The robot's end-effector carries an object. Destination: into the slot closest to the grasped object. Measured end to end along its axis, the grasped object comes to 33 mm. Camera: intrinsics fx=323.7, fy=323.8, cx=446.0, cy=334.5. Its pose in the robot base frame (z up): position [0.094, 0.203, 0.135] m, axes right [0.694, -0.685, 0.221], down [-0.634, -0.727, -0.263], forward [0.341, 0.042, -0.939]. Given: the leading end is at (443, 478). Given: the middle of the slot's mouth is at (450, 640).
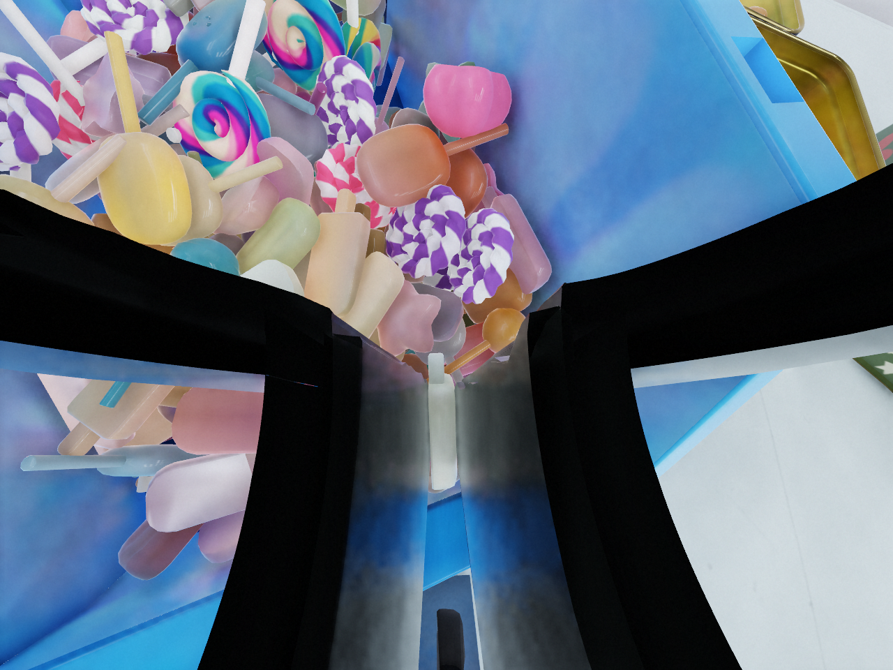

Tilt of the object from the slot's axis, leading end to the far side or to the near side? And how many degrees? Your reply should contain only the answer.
2° to the far side
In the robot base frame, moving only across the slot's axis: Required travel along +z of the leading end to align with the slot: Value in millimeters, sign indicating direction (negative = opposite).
8
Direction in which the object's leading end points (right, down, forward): [0.02, 0.97, 0.24]
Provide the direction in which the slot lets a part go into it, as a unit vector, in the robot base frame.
[-0.52, -0.73, -0.44]
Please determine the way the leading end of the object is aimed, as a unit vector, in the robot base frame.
[-0.52, -0.71, -0.48]
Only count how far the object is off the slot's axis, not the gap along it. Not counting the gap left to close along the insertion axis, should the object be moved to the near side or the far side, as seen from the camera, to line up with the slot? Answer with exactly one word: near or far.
near
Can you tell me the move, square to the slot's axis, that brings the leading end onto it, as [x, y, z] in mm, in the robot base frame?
[-4.3, -2.1, 8.4]
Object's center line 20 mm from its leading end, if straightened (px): (440, 404)
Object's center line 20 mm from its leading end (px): (441, 405)
